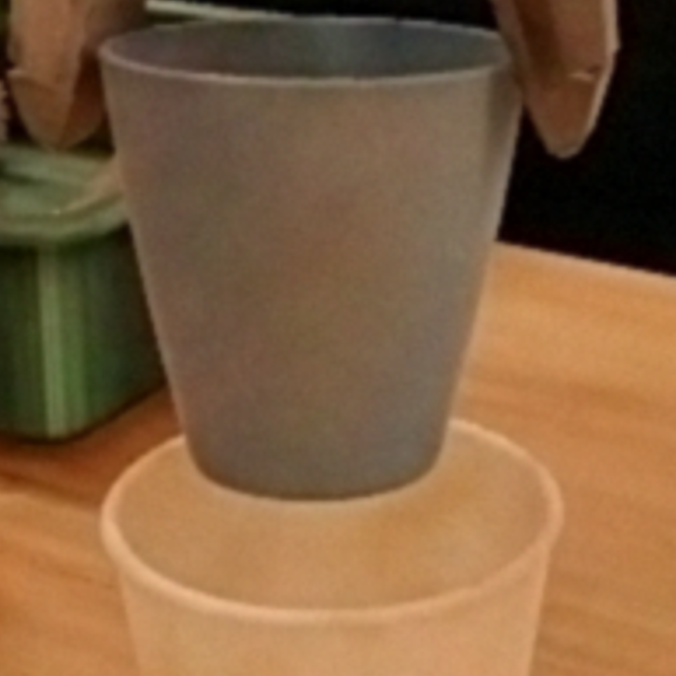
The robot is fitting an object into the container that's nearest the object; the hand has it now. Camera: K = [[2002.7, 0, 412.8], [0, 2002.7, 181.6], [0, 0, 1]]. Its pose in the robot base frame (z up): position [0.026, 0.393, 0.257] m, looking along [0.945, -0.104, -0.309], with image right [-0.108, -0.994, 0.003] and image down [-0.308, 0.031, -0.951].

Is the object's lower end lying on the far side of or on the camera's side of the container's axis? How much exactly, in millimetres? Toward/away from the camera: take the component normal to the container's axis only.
Far side, 7 mm
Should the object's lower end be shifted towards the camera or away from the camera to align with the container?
Towards
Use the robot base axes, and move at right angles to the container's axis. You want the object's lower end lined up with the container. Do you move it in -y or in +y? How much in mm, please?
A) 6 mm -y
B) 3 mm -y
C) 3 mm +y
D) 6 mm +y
B
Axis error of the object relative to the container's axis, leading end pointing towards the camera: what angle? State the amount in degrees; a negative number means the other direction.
5.7
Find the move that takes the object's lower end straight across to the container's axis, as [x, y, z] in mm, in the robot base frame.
[-7.4, -3.0, 0.0]
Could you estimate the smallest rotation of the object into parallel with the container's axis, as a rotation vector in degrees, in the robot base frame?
[-1, -6, 0]
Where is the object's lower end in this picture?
[315, 461]
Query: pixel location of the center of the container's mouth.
[333, 498]
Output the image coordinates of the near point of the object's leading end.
[315, 506]
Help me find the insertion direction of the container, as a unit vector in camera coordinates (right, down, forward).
[0.00, 0.95, 0.31]
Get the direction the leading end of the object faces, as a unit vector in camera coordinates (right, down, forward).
[-0.01, 0.98, 0.21]
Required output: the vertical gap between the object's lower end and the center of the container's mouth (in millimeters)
5 mm
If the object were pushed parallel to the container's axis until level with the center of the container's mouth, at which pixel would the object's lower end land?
[315, 482]
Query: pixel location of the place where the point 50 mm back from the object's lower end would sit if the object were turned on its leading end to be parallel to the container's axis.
[312, 221]
